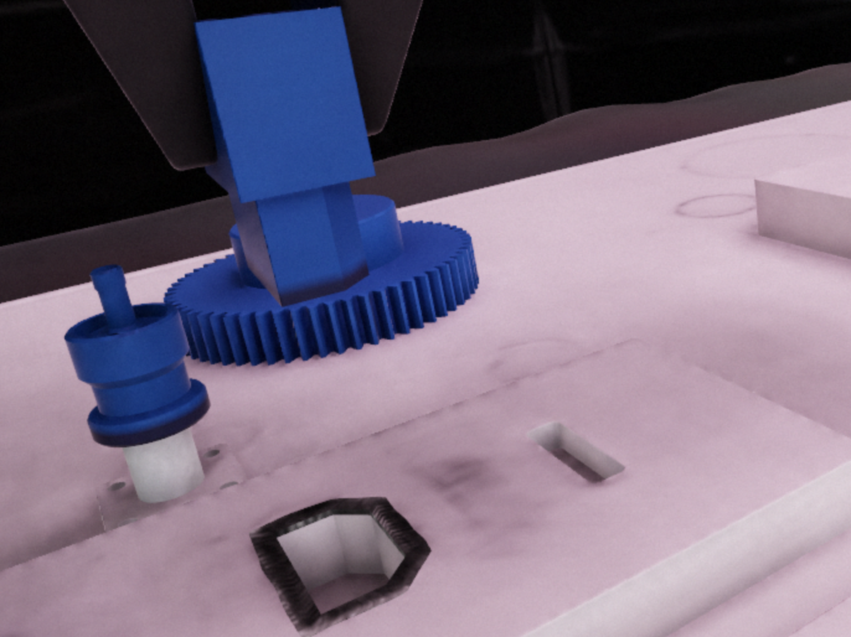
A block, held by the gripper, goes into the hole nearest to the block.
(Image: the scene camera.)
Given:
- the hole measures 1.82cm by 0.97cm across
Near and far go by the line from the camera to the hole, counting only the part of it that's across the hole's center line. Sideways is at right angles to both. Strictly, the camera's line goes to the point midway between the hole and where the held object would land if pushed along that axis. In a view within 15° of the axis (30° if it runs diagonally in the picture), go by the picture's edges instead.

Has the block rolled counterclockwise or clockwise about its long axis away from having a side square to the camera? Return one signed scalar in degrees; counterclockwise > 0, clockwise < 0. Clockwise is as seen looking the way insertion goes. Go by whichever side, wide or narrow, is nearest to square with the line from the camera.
9
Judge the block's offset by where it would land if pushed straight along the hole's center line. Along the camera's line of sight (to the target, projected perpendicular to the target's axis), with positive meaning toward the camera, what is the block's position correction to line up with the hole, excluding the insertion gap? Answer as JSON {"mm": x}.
{"mm": 4.5}
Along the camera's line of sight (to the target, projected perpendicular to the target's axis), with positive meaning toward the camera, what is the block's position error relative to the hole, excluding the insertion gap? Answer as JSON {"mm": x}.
{"mm": -4.5}
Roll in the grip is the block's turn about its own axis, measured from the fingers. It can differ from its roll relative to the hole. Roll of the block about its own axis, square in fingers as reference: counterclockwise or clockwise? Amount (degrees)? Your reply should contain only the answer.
Clockwise, 1 degree
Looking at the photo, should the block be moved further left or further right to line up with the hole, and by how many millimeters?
Further left, 3.4 mm
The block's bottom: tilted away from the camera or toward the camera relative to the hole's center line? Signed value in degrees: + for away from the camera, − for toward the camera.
0
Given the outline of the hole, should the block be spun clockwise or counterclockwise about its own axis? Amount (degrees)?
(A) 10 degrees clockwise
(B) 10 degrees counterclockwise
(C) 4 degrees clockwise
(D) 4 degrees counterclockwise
D
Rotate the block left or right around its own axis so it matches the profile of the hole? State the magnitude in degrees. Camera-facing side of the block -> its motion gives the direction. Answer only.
Right, 4 degrees
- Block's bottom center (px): (309, 274)
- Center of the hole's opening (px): (341, 551)
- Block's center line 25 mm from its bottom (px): (248, 17)
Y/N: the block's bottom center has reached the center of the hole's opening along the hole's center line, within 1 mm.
No
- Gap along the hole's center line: 28.9 mm
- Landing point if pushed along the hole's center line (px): (369, 519)
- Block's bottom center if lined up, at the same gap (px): (275, 294)
